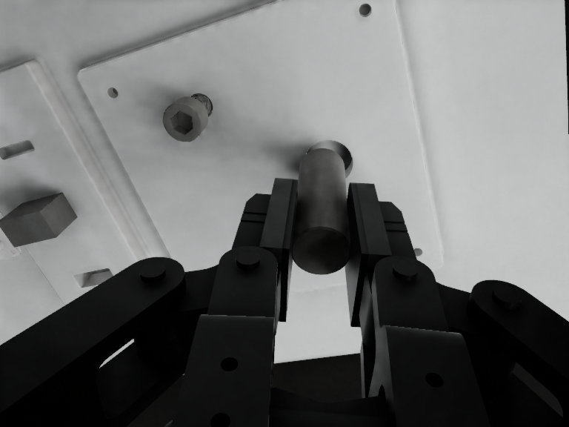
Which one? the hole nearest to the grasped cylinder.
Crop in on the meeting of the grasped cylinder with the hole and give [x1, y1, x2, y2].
[210, 100, 390, 280]
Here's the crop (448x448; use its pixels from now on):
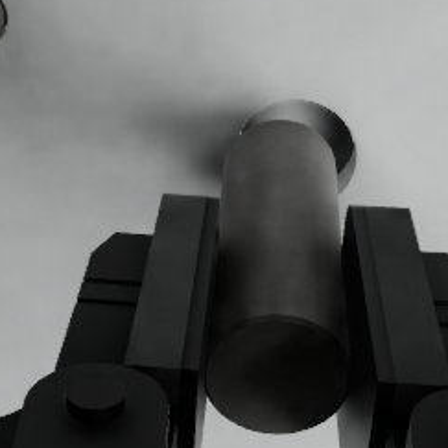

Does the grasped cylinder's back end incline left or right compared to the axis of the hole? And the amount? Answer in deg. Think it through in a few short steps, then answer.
Leading end at (279, 169)
30 mm back along its center line: (277, 282)
If it were straight, that would be at (264, 273)
The difference has a component of 14.8 px right
At about 8.35 px/mm, that's 14.8 / 8.35 = 1.8 mm
Its back end leans asin(1.8 / 30) = 3° that way, so its leading end points left
Answer: Right, 3 degrees

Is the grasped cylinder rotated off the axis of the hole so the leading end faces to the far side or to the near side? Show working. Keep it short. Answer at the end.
If it were straight, the grasped cylinder would be seen about 24° from end-on
It's seen about 27° from end-on
Its back end leans 27 - 24 = 3° to the far side, so its leading end points to the near side
Answer: Near side

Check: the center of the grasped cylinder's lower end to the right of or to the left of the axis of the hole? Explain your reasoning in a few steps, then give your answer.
Leading end at (279, 169), hole at (295, 156)
Gap along the axis ≈ 3.3 mm
Pushed straight in, it lands at (280, 160)
Its miss has a component of 13.8 px left
Scale that way ≈ 6.92 px/mm
Offset = 13.8 / 6.92 = 2.0 mm
Answer: Left

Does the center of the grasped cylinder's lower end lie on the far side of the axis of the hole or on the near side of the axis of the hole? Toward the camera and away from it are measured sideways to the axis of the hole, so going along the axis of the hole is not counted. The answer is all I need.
Far side

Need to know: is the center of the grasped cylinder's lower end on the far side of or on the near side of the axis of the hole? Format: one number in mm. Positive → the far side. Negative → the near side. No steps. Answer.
0.9
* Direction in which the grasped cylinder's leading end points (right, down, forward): [0.08, -0.54, 0.84]
